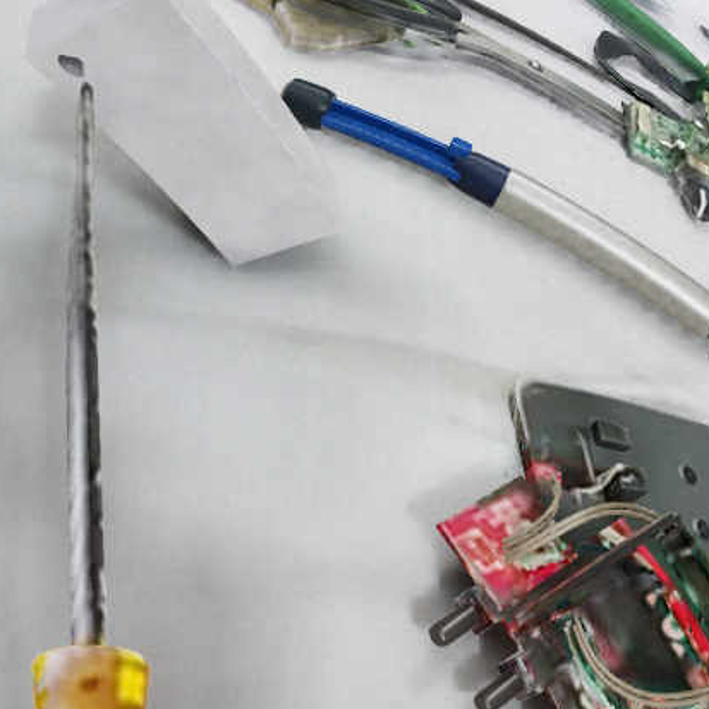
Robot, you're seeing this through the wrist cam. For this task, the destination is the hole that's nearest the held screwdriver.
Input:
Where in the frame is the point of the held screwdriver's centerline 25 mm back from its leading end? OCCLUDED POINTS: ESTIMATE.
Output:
[84, 154]
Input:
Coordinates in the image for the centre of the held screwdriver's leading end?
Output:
[87, 84]
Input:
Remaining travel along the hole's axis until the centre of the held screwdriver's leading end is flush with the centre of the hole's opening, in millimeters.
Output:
9 mm
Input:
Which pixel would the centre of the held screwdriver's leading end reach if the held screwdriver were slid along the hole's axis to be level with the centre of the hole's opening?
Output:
[88, 64]
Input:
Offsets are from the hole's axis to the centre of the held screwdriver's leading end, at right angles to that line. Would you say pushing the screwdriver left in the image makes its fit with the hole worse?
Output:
No
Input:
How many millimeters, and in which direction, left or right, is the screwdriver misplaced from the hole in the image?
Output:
3 mm, right
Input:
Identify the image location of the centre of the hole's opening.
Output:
[72, 65]
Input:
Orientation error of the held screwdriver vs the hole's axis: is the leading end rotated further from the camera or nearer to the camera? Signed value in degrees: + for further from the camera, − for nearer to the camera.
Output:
-2.9
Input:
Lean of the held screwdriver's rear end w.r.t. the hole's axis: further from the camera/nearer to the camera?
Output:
further
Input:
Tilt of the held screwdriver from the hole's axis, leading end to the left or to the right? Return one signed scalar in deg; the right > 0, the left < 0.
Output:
-1.2
